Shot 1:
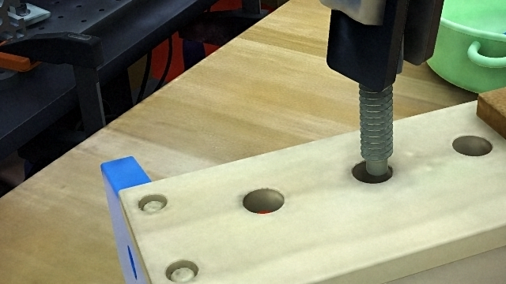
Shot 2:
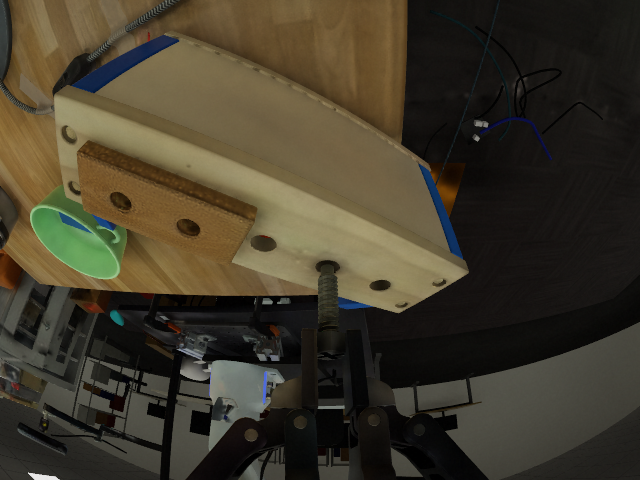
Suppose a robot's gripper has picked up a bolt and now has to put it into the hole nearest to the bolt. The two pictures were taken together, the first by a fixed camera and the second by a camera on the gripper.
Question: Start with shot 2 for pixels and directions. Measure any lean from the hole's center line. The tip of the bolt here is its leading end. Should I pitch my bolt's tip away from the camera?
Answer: Yes.
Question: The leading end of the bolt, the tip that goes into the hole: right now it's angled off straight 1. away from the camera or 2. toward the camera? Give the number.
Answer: 2
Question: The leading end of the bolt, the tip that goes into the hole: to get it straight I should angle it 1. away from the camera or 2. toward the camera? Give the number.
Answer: 1
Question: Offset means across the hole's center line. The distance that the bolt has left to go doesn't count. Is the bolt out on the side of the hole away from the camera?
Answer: No
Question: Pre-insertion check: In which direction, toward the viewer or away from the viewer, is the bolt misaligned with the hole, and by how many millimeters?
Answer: Toward the viewer, 1.9 mm
